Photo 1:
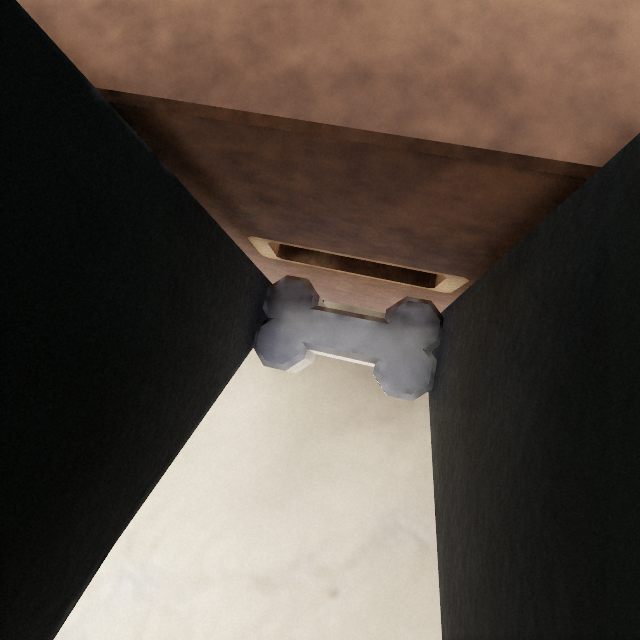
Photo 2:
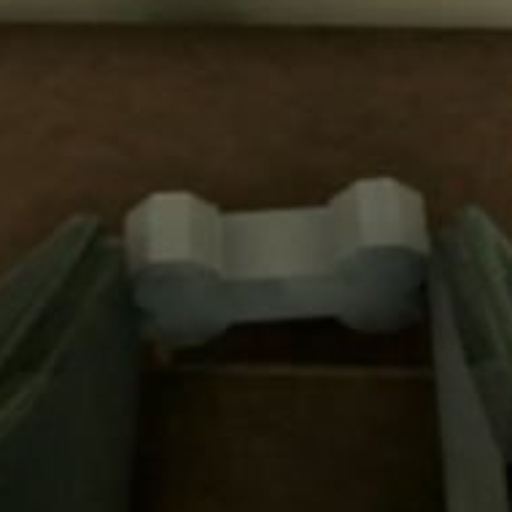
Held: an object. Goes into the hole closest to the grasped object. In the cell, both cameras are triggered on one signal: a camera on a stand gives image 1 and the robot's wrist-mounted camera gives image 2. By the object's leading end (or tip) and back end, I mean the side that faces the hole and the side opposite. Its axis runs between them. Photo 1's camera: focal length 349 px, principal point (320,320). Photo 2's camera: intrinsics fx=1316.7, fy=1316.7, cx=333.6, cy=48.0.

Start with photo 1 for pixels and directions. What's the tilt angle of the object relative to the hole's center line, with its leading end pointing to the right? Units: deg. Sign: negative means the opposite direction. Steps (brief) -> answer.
Leading end at (357,293)
10 mm back along its center line: (345,344)
If it were straight, that would be at (346,345)
The difference has a component of 0.4 px to the left
At about 5.42 px/mm, that's 0.4 / 5.42 = 0.1 mm
Its back end leans asin(0.1 / 10) = 1° that way, so its leading end points to the right
=> 1
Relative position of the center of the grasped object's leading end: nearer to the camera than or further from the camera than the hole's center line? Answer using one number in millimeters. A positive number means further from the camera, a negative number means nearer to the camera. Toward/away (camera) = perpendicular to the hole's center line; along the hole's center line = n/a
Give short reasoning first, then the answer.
Photo 1: leading end at (357,293), hole at (354,266)
Photo 2: leading end at (281,304), hole at (298,324)
Let g be the gap along the axis, d the offset away from photo 1's camera, and s the offset to the right in photo 1
s ≈ 1.7 mm
In photo 1 it looks 4.8 mm out along the axis: 0.97 g + 0.26 d = 4.8
In photo 2 it looks 2.4 mm out along the axis: 0.55 g + 0.83 d + 0.12 s = 2.4
Solving: g = 5.2 mm, d = -0.8 mm
=> -0.8
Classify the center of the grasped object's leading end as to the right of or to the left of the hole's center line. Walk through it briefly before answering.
Leading end at (357,293), hole at (354,266)
Gap along the axis ≈ 5.2 mm
Pushed straight in, it lands at (363,267)
Its miss has a component of 8.7 px to the right
Scale that way ≈ 5.24 px/mm
Offset = 8.7 / 5.24 = 1.7 mm
=> Right
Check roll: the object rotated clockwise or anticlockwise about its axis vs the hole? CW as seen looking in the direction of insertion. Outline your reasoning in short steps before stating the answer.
Across its leading end, its midline runs from (285,280) to (436,307)
Matched to the hole, that would run from (283,277) to (434,309)
So it's rolled about 6° anticlockwise
=> Anticlockwise
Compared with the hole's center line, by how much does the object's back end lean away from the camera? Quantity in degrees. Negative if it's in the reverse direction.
-4
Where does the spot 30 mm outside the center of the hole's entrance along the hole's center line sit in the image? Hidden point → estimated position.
(320,421)
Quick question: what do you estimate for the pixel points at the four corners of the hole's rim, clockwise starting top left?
(266,241), (448,276), (433,289), (277,258)
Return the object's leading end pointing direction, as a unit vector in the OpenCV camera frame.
[0.23, -0.96, 0.16]
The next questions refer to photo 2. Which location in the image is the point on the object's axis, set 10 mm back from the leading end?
(277,257)
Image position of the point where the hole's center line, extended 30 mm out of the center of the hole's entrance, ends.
(287,159)
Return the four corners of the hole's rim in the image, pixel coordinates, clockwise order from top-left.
(165,283), (438,288), (439,368), (153,361)
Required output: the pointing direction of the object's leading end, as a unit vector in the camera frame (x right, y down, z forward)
[0.02, 0.66, 0.75]
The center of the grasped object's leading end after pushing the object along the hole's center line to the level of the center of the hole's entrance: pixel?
(284,329)
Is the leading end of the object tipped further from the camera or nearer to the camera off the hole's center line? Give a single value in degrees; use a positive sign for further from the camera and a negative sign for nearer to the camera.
4
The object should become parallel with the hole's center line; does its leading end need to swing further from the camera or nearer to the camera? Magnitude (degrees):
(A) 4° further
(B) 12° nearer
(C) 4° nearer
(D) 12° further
C
